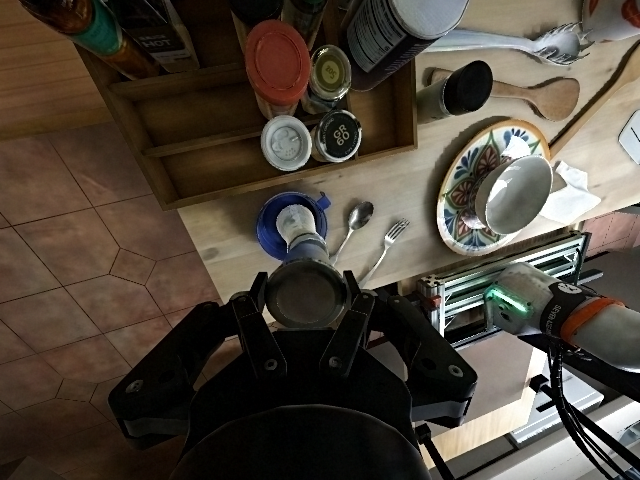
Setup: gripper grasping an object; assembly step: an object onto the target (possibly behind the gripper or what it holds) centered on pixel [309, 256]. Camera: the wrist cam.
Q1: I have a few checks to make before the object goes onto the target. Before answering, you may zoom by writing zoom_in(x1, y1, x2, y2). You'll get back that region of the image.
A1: zoom_in(270, 230, 370, 330)
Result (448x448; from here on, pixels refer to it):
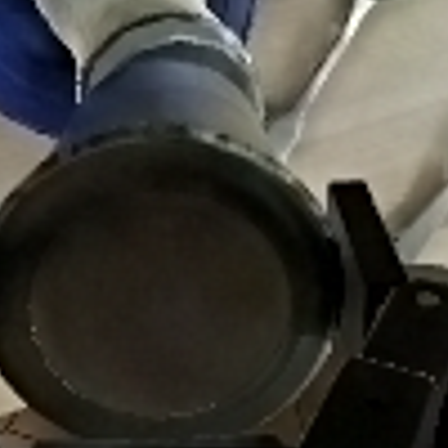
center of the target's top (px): (178, 119)
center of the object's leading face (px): (165, 154)
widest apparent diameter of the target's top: 178 px
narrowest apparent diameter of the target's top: 158 px
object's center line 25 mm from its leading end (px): (163, 204)
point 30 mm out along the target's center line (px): (202, 177)
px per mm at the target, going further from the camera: 3.7
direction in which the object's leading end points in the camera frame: [-0.05, -0.30, 0.95]
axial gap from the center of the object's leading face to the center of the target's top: 7.6 mm
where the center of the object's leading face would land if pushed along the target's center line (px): (160, 140)

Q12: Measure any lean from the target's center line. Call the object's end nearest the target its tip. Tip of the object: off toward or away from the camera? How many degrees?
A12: Away, 6°

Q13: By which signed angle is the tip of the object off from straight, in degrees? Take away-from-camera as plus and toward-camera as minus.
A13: +6°

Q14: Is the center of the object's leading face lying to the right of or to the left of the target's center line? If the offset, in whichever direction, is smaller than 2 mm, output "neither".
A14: left

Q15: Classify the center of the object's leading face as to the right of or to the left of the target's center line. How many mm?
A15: 6.0 mm left

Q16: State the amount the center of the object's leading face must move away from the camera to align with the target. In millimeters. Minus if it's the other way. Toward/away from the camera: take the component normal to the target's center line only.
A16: -3.8

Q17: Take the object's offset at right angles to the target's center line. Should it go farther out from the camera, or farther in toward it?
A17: Farther in toward the camera, 3.8 mm.

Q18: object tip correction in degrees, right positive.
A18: -9

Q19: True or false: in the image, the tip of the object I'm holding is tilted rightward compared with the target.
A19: True
